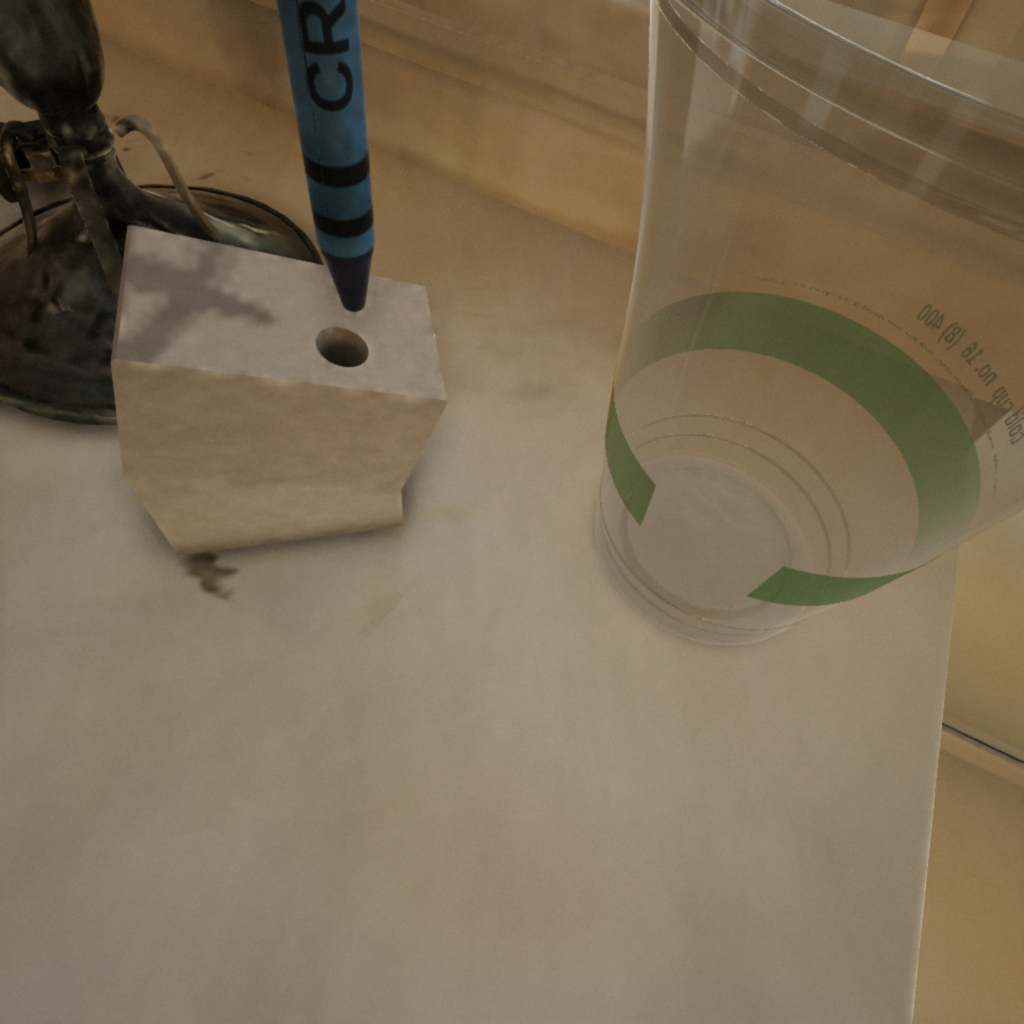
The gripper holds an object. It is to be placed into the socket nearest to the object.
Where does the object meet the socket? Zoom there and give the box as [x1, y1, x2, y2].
[190, 90, 560, 460]
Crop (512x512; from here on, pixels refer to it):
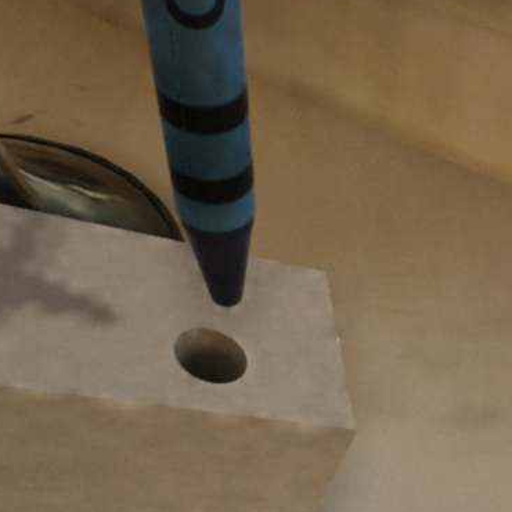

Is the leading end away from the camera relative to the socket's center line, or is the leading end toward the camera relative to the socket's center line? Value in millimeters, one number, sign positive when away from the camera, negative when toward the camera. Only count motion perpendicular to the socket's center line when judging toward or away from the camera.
-0.4

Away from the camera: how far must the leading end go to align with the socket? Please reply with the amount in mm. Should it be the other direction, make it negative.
+0.4

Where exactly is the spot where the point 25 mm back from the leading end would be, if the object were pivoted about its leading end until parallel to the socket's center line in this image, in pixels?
(288, 92)

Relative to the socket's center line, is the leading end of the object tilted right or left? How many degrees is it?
right, 16.5°

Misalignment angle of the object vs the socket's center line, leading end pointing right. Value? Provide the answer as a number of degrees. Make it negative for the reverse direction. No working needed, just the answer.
+16.5

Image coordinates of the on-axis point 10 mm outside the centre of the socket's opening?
(229, 293)

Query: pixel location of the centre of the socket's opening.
(211, 355)

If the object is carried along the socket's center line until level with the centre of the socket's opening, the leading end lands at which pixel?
(209, 357)

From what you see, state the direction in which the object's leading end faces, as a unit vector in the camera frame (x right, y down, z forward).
[-0.13, 0.46, 0.88]

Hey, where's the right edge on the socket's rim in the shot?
(246, 368)

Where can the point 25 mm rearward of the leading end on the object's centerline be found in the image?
(201, 83)

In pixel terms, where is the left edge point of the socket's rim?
(174, 342)

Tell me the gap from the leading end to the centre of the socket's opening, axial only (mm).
9.6 mm

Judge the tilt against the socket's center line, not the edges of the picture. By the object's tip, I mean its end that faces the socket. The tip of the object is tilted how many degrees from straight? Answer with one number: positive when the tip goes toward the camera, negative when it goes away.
-6.2°

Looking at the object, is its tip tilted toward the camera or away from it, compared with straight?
away

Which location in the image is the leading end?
(227, 297)
